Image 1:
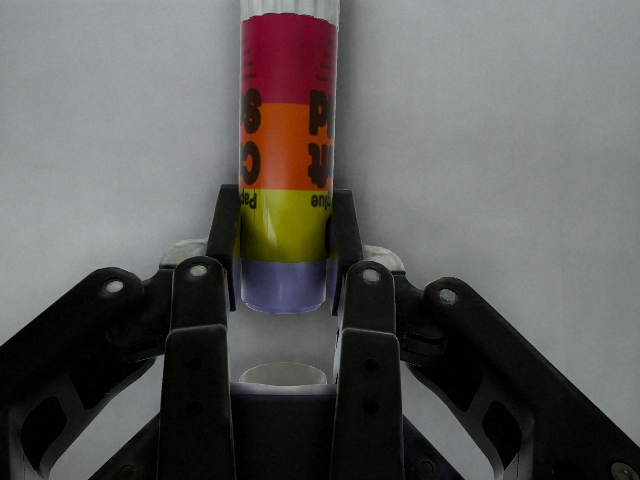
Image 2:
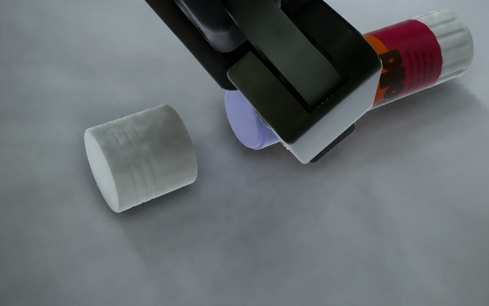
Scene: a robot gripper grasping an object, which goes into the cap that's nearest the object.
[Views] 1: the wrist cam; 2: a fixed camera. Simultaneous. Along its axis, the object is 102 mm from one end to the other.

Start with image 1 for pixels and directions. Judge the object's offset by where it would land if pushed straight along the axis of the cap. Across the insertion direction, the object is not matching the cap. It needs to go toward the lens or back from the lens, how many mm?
Back from the lens, 1.9 mm.
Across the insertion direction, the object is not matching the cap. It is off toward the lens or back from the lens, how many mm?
Toward the lens, 1.9 mm.
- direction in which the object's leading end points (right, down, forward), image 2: [-0.86, 0.33, -0.40]
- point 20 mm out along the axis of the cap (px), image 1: [283, 319]
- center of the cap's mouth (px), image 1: [283, 378]
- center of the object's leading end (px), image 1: [283, 304]
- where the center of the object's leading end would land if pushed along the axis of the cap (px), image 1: [282, 380]
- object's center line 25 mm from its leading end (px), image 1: [285, 226]
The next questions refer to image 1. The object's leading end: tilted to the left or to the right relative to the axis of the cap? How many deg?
left, 1°
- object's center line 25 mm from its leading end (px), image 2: [297, 96]
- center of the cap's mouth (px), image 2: [177, 143]
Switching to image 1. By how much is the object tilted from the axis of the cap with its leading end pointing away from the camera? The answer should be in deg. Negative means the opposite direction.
0
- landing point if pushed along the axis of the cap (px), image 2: [177, 139]
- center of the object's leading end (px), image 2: [240, 116]
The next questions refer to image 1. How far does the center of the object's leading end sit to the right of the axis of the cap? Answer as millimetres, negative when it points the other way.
-0.1
